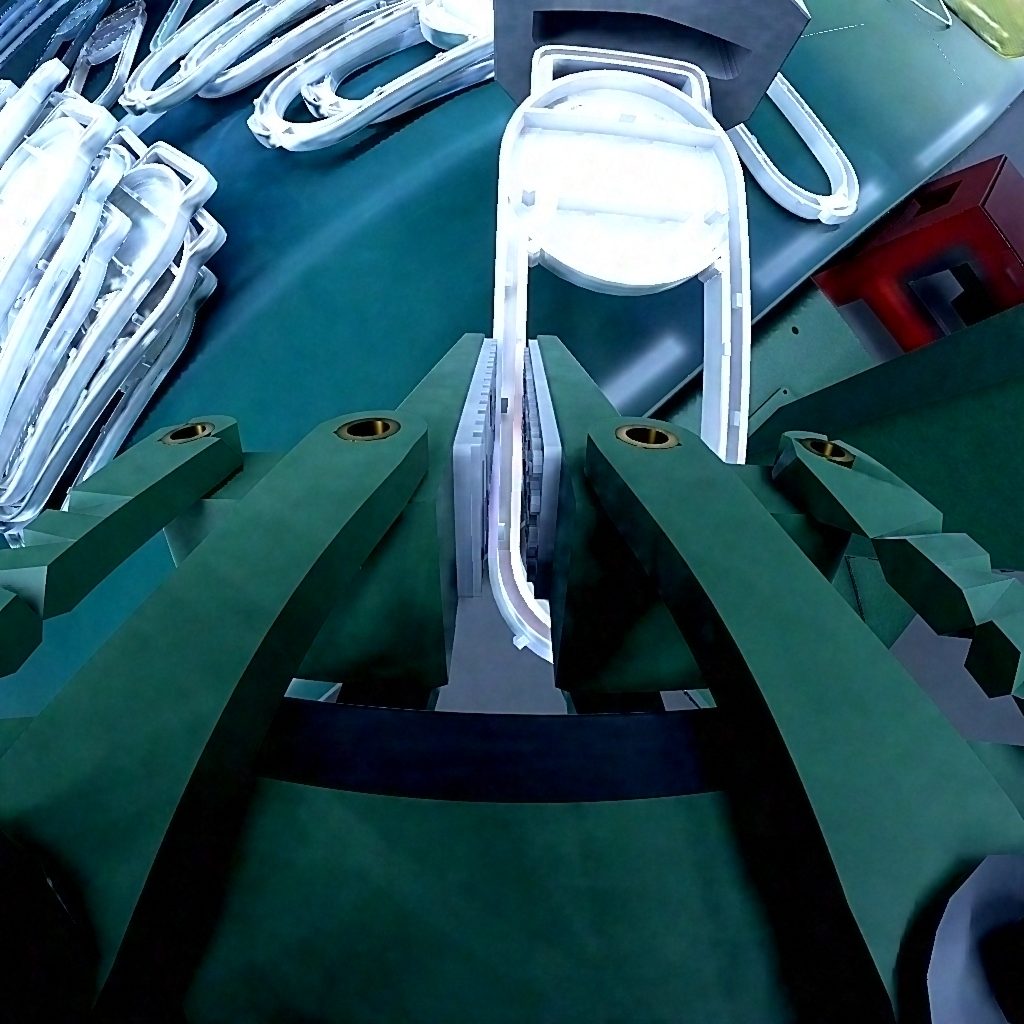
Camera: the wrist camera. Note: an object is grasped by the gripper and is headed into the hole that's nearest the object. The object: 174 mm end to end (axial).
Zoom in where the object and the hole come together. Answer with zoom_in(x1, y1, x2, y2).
zoom_in(400, 0, 1010, 610)
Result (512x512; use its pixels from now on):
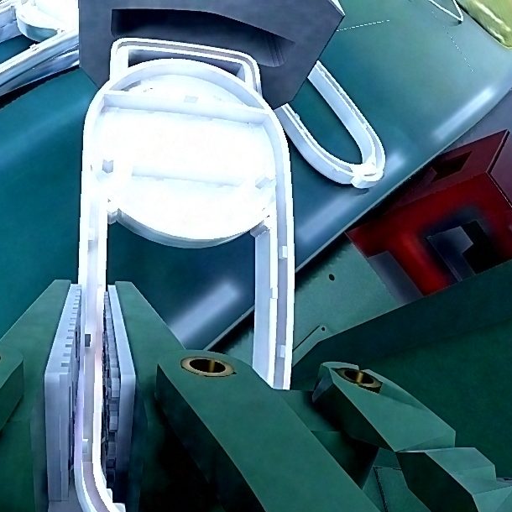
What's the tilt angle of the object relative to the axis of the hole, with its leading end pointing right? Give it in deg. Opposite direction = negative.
1
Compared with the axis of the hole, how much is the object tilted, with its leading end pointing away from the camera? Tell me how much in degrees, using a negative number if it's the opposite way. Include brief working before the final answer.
Leading end at [183, 51]
50 mm back along its center line: [188, 175]
If it were straight, that would be at [189, 157]
The difference has a component of 21.0 px away from the camera
At about 1.96 px/mm, that's 21.0 / 1.96 = 10.7 mm
Its tail end leans asin(10.7 / 50) = 12° that way, so its leading end points toward the camera
So: -12
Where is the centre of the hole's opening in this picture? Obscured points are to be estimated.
[204, 32]
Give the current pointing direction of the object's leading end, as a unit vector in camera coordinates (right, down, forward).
[0.03, -0.98, -0.19]
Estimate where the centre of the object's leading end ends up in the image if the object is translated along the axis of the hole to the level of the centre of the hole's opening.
[181, 33]
